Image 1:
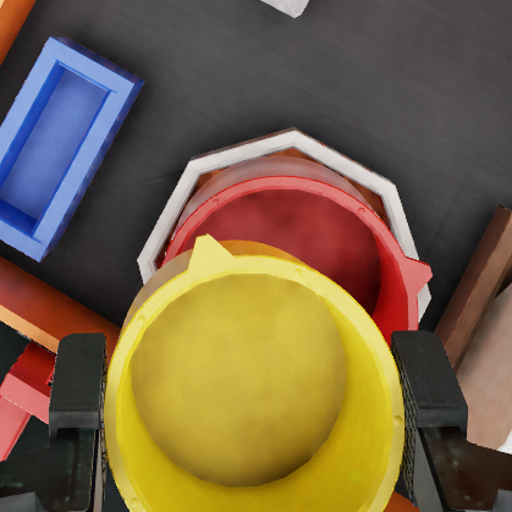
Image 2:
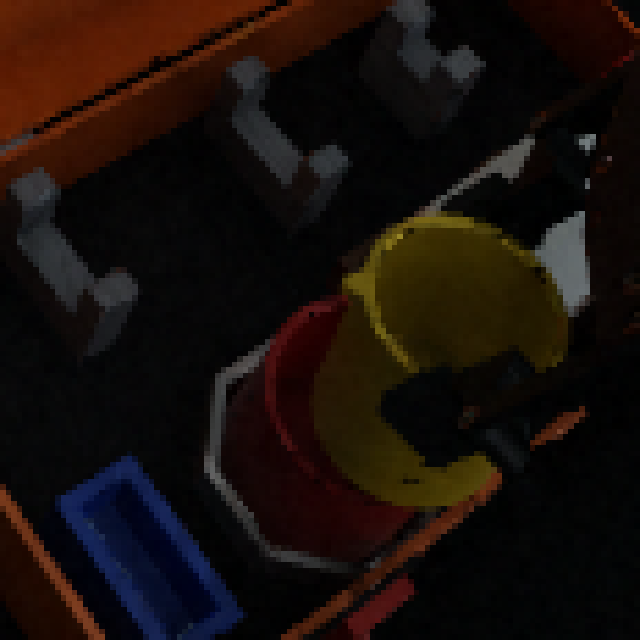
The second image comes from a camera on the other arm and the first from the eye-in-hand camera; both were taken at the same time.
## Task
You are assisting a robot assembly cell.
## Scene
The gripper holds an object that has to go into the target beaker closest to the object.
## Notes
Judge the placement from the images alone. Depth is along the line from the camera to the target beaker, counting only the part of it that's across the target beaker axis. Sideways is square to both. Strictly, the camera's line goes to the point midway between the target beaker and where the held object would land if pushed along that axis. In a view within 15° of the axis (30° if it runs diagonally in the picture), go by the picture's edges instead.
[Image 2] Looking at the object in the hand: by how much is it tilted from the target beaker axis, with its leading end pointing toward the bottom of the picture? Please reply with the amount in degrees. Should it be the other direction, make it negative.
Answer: 8
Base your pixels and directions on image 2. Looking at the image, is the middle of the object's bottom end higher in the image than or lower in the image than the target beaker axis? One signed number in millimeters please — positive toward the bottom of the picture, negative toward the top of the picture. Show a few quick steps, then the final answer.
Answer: Leading end at [407, 417], target beaker at [370, 397]
Gap along the axis ≈ 14.7 mm
Pushed straight in, it lands at [383, 445]
Its miss has a component of 41.1 px toward the bottom of the picture
Scale that way ≈ 4.07 px/mm
Offset = 41.1 / 4.07 = 10.1 mm
=> 10.1
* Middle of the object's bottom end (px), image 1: [236, 365]
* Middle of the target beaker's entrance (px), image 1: [285, 309]
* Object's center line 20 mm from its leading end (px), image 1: [243, 385]
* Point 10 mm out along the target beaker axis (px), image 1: [287, 322]
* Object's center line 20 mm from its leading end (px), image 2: [435, 367]
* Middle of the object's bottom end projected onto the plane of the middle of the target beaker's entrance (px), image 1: [237, 344]
